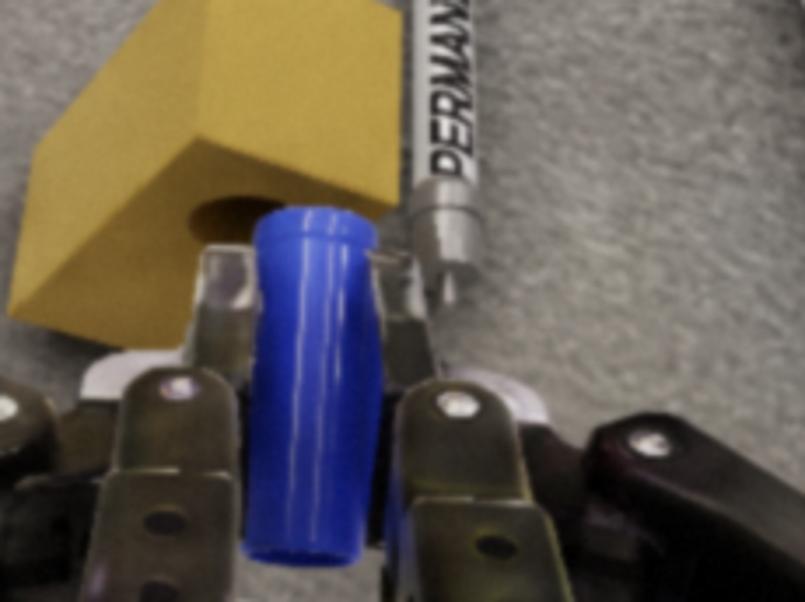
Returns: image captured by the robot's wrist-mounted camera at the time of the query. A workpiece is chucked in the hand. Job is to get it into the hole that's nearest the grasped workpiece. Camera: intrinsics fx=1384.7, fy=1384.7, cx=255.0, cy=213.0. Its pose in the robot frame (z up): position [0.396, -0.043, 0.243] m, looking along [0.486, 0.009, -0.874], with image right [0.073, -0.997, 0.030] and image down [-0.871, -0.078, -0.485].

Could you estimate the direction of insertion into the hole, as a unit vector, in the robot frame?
[1.00, 0.01, 0.00]
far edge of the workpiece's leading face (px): (313, 250)
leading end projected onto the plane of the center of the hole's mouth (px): (318, 168)
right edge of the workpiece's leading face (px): (378, 231)
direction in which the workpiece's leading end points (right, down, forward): [0.06, -0.92, 0.38]
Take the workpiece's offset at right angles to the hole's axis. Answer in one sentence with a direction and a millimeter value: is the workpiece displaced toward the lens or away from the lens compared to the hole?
It is displaced 19 mm toward the lens.
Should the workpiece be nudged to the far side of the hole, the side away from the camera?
Yes
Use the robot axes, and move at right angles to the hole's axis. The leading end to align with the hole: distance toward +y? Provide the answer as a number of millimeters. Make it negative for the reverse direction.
9
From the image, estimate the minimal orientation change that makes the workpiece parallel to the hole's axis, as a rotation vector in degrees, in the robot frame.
[0, 7, 0]
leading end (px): (316, 228)
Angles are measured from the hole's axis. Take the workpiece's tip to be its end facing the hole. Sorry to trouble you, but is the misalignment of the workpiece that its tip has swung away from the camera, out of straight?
No
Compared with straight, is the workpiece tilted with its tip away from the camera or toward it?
It's tilted with its tip toward the camera.
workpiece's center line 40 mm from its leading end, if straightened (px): (303, 508)
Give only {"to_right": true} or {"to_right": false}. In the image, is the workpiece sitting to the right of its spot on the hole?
{"to_right": true}
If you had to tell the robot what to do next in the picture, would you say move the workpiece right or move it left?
I'd say move it left.
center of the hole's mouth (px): (249, 227)
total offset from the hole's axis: 21 mm
